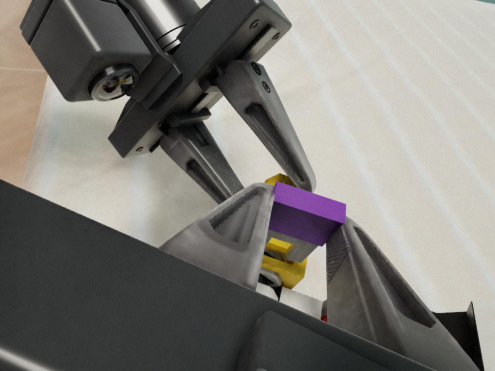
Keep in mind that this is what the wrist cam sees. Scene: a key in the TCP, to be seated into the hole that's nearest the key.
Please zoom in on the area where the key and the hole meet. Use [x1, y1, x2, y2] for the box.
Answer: [210, 190, 330, 310]
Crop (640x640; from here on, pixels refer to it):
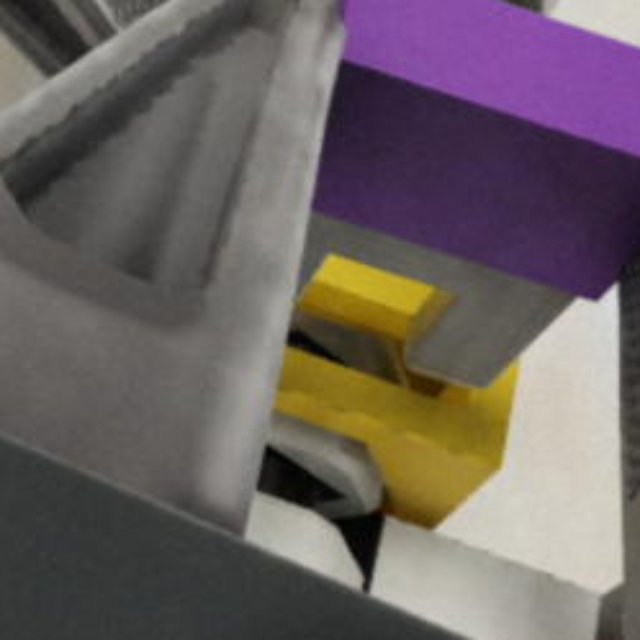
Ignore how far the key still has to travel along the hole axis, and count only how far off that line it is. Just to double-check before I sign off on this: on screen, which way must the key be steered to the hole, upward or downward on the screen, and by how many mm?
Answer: Upward, 3.3 mm
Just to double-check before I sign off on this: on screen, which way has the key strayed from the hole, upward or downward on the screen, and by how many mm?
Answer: Downward, 3.3 mm
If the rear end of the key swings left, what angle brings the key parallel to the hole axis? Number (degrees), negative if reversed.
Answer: 0
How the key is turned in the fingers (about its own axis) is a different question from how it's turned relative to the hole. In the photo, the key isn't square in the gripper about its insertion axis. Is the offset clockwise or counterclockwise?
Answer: Counterclockwise
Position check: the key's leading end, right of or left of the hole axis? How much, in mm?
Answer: left, 1.7 mm
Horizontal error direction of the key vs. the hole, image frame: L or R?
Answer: L
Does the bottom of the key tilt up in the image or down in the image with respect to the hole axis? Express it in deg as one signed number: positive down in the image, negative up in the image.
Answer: -1
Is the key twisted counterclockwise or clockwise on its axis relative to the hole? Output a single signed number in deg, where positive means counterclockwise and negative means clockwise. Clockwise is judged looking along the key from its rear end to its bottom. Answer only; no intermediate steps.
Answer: 2
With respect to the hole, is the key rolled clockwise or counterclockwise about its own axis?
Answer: counterclockwise
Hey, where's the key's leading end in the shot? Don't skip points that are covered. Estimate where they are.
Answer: [335, 336]
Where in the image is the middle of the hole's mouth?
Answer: [336, 324]
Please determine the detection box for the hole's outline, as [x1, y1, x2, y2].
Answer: [187, 242, 481, 409]
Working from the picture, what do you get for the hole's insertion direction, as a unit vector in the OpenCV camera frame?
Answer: [-0.22, 0.57, 0.79]
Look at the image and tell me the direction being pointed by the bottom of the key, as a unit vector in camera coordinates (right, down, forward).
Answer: [-0.21, 0.55, 0.80]
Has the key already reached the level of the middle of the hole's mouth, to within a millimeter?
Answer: no
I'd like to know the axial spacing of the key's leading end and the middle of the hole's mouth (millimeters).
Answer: 5.0 mm
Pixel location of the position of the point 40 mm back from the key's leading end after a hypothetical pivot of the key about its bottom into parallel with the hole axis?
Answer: [521, 76]
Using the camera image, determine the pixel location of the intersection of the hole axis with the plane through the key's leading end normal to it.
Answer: [354, 300]
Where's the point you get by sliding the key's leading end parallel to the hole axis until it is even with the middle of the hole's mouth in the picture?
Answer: [318, 360]
